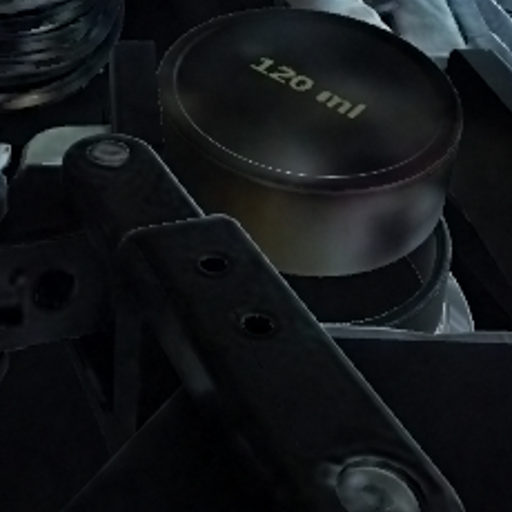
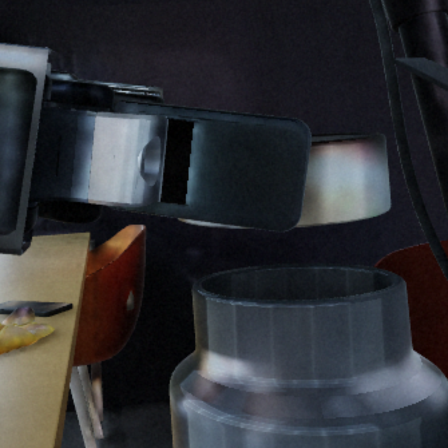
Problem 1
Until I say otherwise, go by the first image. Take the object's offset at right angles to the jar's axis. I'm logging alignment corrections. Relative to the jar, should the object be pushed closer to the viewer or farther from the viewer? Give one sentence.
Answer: It should be pushed farther from the viewer.

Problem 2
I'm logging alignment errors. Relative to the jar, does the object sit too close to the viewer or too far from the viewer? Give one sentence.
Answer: It sits too close to the viewer.

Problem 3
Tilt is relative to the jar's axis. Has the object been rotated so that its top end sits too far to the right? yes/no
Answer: yes

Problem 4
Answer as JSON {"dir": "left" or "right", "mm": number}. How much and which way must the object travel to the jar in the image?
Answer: {"dir": "right", "mm": 3.9}

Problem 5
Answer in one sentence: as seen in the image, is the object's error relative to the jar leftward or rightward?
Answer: Its error is leftward.
